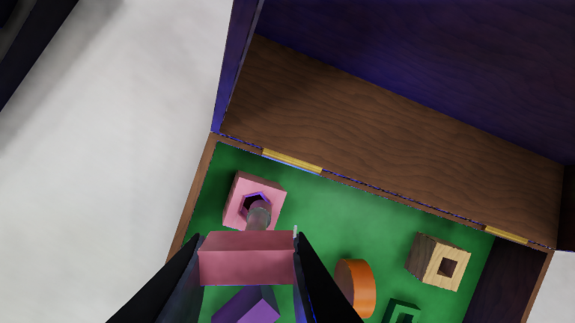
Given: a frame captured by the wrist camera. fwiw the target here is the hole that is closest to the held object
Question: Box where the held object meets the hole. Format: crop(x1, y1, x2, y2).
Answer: crop(210, 170, 310, 270)
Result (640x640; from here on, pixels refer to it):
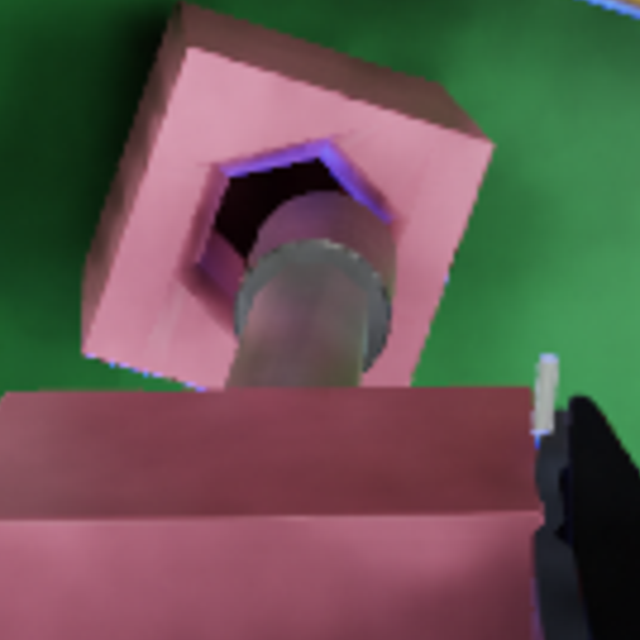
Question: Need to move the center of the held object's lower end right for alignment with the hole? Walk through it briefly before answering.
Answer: Leading end at (325, 261), hole at (291, 248)
Gap along the axis ≈ 2.7 mm
Pushed straight in, it lands at (321, 252)
Its miss has a component of 27.4 px right
Scale that way ≈ 12.66 px/mm
Offset = 27.4 / 12.66 = 2.2 mm
Answer: no
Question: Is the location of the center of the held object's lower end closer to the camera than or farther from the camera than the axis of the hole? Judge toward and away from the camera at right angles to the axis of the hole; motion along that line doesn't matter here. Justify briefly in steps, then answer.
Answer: Leading end at (325, 261), hole at (291, 248)
Gap along the axis ≈ 2.7 mm
Pushed straight in, it lands at (321, 252)
Its miss has a component of 14.7 px farther from the camera
Scale that way ≈ 12.1 px/mm
Offset = 14.7 / 12.1 = 1.2 mm
Answer: farther
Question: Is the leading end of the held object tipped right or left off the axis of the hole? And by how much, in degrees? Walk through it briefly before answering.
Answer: Leading end at (325, 261)
50 mm back along its center line: (259, 526)
If it were straight, that would be at (424, 506)
The difference has a component of 161.4 px left
At about 18.65 px/mm, that's 161.4 / 18.65 = 8.7 mm
Its rear end leans asin(8.7 / 50) = 10° that way, so its leading end points right
Answer: 10 degrees right
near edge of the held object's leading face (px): (301, 194)
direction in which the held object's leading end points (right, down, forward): [-0.01, -0.13, 0.99]
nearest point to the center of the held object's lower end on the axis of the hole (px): (294, 257)
